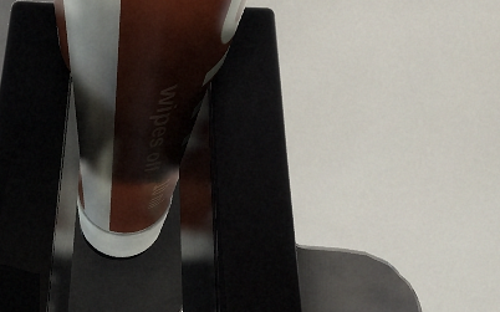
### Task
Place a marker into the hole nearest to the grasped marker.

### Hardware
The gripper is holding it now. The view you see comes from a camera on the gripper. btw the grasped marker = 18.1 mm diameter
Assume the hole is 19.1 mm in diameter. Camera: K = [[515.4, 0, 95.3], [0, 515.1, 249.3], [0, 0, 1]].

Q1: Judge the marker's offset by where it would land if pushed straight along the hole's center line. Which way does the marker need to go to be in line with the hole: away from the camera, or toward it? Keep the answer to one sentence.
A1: It needs to go away from the camera.
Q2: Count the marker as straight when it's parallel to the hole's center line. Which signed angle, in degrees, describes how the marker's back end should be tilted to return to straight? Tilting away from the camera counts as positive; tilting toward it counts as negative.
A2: +6°
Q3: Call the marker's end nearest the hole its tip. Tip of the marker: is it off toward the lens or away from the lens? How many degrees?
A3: Away from the lens, 6°
